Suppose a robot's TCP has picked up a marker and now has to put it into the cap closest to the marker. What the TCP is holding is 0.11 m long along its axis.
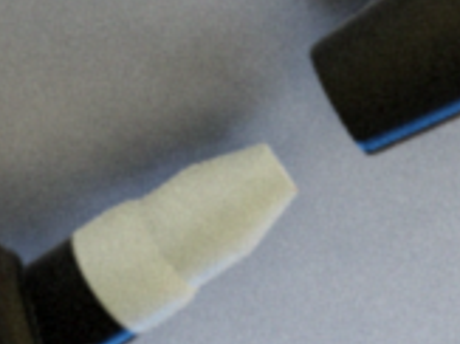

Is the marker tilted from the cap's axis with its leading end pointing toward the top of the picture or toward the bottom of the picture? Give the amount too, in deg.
Up, 6°
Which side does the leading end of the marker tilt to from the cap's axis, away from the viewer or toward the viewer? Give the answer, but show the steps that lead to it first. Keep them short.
Leading end at (281, 167)
30 mm back along its center line: (102, 286)
If it were straight, that would be at (105, 258)
The difference has a component of 20.2 px toward the viewer
At about 3.37 px/mm, that's 20.2 / 3.37 = 6.0 mm
Its rear end leans asin(6.0 / 30) = 12° that way, so its leading end points away from the viewer
So: Away
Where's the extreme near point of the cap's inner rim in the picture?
(334, 103)
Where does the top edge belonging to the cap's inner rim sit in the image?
(313, 46)
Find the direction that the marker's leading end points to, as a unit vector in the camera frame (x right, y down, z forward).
[0.81, -0.57, -0.13]
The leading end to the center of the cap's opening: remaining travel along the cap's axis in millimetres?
13.2 mm
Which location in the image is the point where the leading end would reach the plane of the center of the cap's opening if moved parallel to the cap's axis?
(366, 121)
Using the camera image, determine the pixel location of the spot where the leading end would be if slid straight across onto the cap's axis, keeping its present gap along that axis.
(251, 150)
